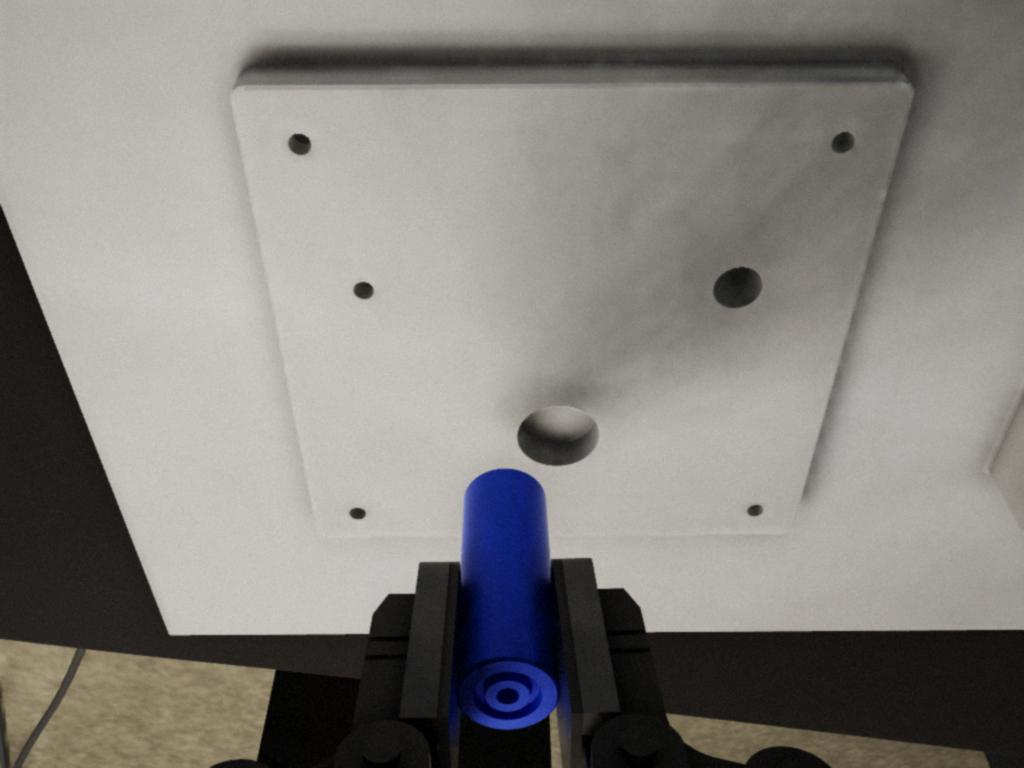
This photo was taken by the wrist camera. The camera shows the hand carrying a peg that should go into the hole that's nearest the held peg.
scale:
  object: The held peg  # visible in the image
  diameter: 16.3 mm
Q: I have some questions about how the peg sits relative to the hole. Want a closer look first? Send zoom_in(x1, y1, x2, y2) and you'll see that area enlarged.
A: zoom_in(250, 238, 780, 768)
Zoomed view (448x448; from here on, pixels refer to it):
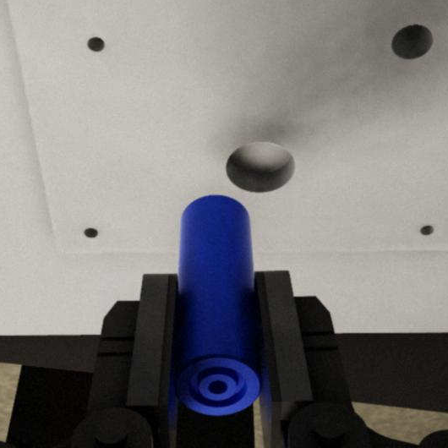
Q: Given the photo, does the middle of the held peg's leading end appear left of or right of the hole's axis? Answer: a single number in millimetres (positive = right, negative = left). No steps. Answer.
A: -11
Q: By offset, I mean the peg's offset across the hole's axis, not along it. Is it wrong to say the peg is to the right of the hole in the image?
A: Yes
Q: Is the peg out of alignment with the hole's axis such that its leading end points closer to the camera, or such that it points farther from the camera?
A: Farther
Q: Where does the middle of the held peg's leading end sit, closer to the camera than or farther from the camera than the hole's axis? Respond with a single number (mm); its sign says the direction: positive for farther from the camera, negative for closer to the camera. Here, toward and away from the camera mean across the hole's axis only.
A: 0
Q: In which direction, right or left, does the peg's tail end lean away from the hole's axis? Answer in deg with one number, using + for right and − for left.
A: +1
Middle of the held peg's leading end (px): (215, 221)
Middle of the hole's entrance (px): (260, 168)
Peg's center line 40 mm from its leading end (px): (217, 351)
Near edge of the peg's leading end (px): (213, 193)
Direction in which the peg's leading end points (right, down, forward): [-0.02, -0.52, 0.86]
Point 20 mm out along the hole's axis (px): (264, 227)
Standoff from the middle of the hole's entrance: 18 mm
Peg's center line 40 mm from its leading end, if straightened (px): (215, 372)
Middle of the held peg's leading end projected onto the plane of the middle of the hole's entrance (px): (215, 169)
